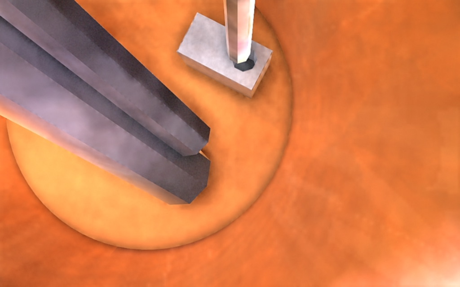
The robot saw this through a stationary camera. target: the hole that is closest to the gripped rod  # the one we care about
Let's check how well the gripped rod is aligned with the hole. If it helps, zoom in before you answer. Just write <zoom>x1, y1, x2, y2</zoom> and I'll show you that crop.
<zoom>190, 0, 290, 100</zoom>
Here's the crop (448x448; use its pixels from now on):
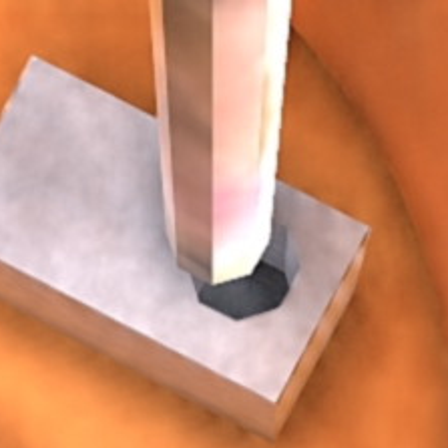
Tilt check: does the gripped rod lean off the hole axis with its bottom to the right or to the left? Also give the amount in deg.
1° left
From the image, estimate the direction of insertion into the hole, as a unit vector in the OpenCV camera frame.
[0.06, 0.01, 1.00]
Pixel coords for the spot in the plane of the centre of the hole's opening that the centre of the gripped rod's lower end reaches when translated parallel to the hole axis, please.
(218, 241)
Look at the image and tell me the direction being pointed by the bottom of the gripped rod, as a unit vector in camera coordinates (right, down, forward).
[0.05, 0.14, 0.99]
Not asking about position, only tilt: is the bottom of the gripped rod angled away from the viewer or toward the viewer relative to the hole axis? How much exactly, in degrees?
8° toward
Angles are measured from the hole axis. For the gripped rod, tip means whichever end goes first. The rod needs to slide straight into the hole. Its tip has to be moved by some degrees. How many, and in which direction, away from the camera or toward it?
8 degrees, away from the camera.
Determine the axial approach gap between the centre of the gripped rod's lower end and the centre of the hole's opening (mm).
2
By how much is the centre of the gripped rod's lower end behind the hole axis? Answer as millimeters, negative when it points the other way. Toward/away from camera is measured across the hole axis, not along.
3
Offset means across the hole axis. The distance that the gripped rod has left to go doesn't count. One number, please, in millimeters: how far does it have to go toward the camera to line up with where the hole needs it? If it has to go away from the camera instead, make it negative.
+3 mm
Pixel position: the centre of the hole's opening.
(243, 264)
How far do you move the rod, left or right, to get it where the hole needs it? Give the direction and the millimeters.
2 mm right
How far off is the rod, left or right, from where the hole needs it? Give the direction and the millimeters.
2 mm left
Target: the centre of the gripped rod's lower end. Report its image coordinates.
(217, 237)
